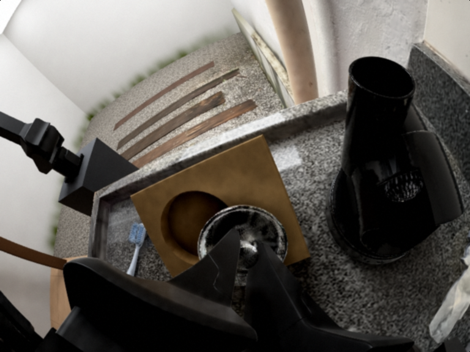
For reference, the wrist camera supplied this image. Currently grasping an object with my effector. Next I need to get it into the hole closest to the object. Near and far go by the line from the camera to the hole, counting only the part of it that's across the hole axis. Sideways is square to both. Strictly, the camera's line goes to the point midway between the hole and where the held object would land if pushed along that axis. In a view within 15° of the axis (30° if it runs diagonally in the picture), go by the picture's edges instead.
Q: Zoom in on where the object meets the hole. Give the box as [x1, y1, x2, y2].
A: [130, 92, 390, 352]
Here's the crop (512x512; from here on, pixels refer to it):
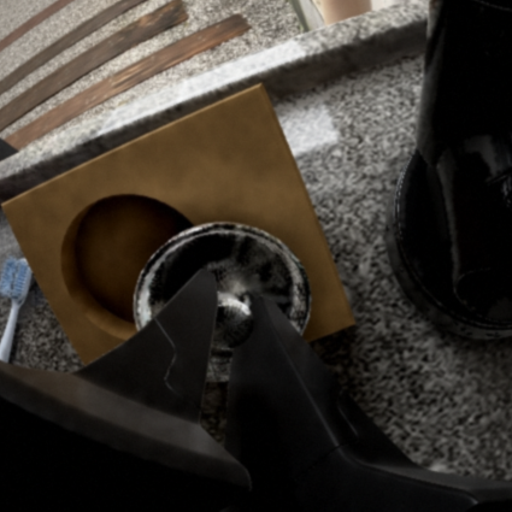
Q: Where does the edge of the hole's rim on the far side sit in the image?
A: (108, 333)
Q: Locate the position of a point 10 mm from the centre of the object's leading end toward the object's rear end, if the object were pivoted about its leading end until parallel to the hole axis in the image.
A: (217, 315)
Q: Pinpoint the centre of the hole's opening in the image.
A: (133, 274)
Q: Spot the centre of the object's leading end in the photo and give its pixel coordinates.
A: (221, 297)
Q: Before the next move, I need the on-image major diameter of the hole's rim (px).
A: 162
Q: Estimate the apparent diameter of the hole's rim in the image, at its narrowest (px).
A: 140
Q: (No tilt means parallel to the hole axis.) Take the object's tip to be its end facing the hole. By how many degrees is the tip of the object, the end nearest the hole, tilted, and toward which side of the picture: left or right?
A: 8° to the left
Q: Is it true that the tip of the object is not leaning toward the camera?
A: Yes
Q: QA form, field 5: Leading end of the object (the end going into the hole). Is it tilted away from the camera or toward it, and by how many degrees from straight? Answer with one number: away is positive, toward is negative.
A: 5°
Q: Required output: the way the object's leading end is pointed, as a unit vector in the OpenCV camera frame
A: [-0.04, -0.10, 0.99]
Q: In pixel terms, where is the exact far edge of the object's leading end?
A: (189, 358)
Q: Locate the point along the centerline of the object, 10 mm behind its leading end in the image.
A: (224, 314)
